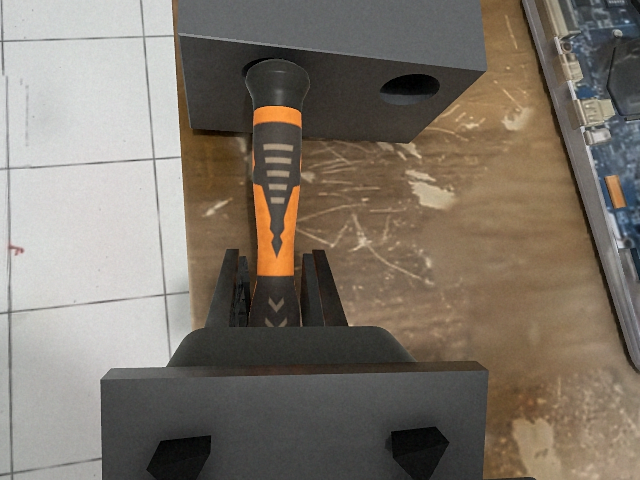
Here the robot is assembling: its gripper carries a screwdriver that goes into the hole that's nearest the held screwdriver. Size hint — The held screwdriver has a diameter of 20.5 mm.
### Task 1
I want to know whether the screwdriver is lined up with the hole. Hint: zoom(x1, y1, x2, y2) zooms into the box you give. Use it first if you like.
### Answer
zoom(120, 0, 430, 310)
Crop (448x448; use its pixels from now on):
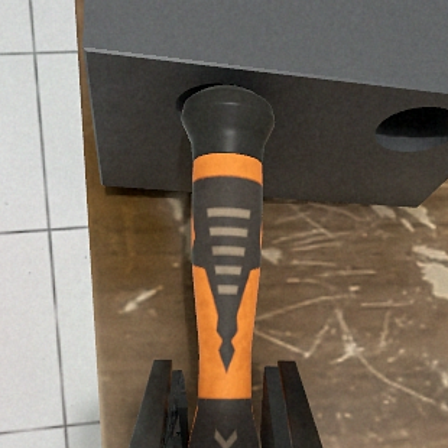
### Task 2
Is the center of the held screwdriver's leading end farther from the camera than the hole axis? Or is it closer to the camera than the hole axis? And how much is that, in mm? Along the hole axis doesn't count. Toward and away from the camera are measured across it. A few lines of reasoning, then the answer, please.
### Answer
Leading end at (228, 91), hole at (221, 110)
Gap along the axis ≈ 0.8 mm
Pushed straight in, it lands at (228, 88)
Its miss has a component of 22.7 px closer to the camera
Scale that way ≈ 2.49 px/mm
Offset = 22.7 / 2.49 = 9.1 mm
Answer: 9.1 mm closer
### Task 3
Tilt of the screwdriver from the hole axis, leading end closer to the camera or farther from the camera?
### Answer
closer
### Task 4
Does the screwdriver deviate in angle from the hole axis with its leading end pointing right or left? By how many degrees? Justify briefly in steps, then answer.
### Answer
Leading end at (228, 91)
50 mm back along its center line: (225, 317)
If it were straight, that would be at (231, 311)
The difference has a component of 5.6 px left
At about 4.73 px/mm, that's 5.6 / 4.73 = 1.2 mm
Its back end leans asin(1.2 / 50) = 1° that way, so its leading end points right
Answer: 1° right
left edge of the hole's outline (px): (174, 109)
